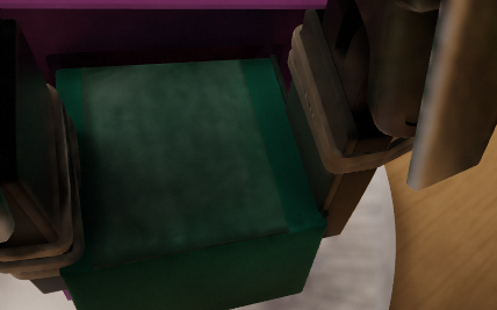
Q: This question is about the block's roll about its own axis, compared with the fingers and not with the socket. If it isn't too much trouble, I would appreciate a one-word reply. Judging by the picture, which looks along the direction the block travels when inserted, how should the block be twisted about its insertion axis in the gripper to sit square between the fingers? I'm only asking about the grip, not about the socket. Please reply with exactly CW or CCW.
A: CCW
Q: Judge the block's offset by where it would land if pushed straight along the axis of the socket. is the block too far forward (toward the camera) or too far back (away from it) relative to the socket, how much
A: too far forward, 2 mm
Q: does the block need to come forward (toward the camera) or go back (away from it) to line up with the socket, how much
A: back, 2 mm
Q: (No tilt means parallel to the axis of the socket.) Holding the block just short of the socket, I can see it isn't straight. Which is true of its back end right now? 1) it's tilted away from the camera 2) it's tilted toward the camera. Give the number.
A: 2
